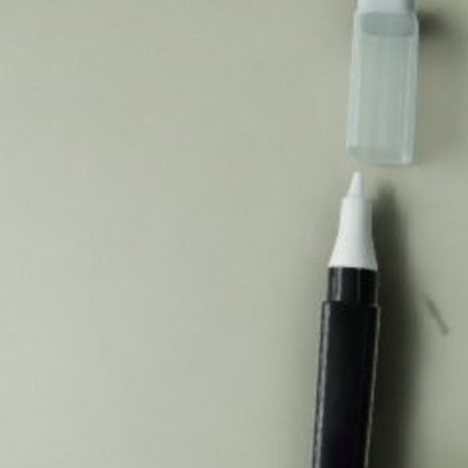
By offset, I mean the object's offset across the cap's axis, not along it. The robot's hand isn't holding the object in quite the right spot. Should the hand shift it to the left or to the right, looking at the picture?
It should shift it to the right.
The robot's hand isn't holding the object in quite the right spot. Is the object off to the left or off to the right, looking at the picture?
It's off to the left.
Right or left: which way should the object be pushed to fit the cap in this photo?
It should be pushed to the right.
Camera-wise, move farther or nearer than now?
Nearer
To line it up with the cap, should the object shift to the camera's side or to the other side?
the camera's side
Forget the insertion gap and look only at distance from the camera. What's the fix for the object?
Move it toward the camera.
